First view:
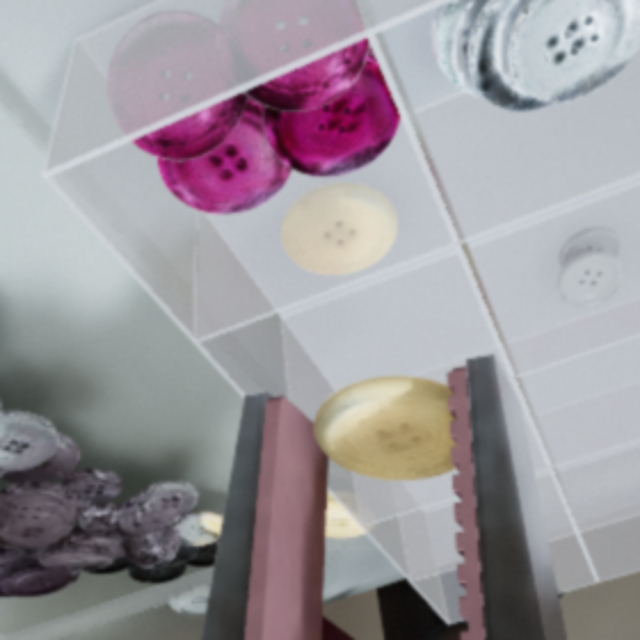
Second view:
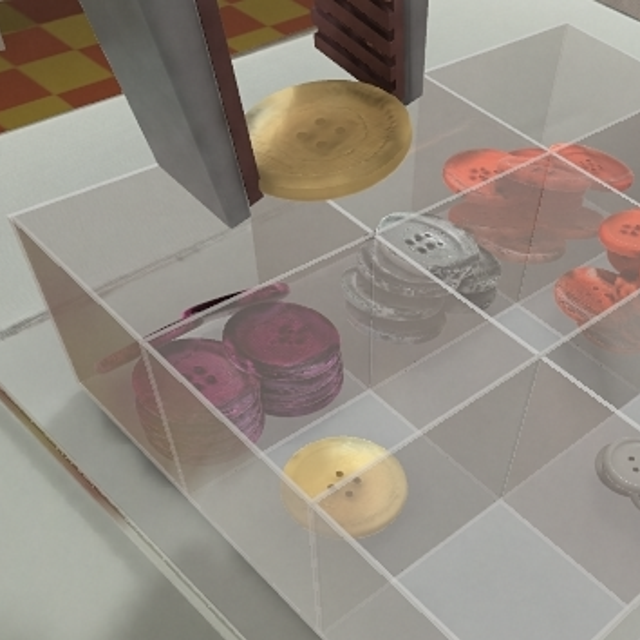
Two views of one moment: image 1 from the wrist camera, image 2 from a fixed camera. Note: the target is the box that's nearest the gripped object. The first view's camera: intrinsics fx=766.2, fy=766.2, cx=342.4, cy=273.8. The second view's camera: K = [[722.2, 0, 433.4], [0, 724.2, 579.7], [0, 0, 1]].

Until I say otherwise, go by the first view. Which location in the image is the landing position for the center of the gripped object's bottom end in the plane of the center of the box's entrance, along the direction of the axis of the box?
[374, 309]
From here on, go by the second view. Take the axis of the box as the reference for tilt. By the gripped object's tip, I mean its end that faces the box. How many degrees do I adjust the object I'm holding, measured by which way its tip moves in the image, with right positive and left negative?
-10°
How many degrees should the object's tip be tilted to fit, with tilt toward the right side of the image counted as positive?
-10°
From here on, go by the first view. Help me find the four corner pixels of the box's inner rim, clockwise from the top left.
[198, 342], [455, 245], [510, 377], [295, 450]
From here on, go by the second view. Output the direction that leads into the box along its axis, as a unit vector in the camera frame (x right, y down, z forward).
[-0.10, 0.53, 0.84]
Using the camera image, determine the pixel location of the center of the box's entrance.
[347, 348]
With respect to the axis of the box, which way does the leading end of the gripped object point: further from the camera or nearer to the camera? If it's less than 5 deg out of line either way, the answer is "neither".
neither
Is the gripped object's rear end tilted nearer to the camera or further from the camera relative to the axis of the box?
Nearer
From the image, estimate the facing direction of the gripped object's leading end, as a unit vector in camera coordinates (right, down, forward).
[0.06, 0.47, 0.88]
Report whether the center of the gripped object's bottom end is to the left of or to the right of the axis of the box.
Left
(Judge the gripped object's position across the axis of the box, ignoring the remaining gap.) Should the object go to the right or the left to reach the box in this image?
The right
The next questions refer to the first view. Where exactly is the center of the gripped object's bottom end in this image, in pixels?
[398, 423]
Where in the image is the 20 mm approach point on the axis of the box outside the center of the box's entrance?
[380, 439]
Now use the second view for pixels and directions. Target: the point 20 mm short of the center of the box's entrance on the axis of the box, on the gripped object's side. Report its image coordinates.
[346, 250]
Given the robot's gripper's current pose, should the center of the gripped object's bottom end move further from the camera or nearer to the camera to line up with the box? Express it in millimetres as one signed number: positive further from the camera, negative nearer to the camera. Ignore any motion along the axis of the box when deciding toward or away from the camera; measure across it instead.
-16.1
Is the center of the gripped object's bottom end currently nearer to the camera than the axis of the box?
No
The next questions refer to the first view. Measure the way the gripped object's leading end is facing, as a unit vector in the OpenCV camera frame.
[0.05, -0.71, 0.70]
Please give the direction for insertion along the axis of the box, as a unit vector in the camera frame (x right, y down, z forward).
[-0.13, -0.70, 0.70]
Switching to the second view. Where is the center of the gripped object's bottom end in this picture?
[323, 148]
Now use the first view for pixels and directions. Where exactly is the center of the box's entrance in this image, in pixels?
[365, 361]
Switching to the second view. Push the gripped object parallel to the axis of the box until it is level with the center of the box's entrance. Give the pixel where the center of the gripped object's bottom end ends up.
[328, 292]
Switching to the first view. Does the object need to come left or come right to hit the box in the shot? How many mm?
Left, 4.0 mm
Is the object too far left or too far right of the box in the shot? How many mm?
Right, 4.0 mm
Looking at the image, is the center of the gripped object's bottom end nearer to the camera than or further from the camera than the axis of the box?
Nearer
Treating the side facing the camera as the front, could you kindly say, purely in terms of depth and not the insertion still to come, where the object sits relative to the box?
In front of it
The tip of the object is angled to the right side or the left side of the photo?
It is angled to the right side.
